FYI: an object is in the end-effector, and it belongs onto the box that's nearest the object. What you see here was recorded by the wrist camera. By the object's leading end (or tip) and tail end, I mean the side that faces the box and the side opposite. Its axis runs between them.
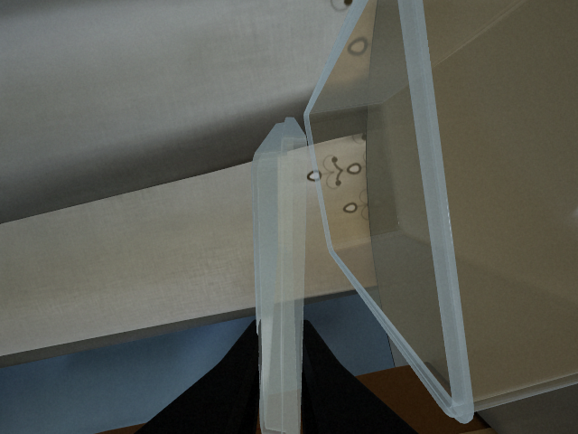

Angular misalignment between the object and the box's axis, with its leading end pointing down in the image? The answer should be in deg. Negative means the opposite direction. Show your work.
Leading end at [295, 225]
10 mm back along its center line: [277, 225]
If it were straight, that would be at [277, 228]
The difference has a component of 3.7 px up in the image
At about 1.8 px/mm, that's 3.7 / 1.8 = 2.1 mm
Its tail end leans asin(2.1 / 10) = 12° that way, so its leading end points down in the image
Answer: 12
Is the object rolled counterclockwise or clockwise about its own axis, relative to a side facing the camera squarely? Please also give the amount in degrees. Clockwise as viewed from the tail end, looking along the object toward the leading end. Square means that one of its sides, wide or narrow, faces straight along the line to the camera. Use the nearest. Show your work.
Across its leading end, its midline runs from [294, 308] to [296, 121]
Square to the camera, that would run from [294, 325] to [295, 127]
So it's rolled about 21° clockwise
Answer: Clockwise, 21 deg
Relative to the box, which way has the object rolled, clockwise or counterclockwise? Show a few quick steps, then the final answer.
Across its leading end, its midline runs from [294, 308] to [296, 121]
Matched to the box, that would run from [294, 319] to [296, 123]
So it's rolled about 12° clockwise
Answer: Clockwise
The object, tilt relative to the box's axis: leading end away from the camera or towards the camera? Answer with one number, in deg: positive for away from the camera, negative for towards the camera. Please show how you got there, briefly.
If it were straight, the object would be seen about 88° from end-on
It's seen about 88° from end-on
Its tail end leans 88 - 88 = 0°
Answer: 0
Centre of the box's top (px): [339, 189]
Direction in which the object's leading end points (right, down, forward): [1.00, 0.01, 0.01]
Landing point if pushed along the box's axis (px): [335, 217]
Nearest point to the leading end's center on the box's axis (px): [292, 199]
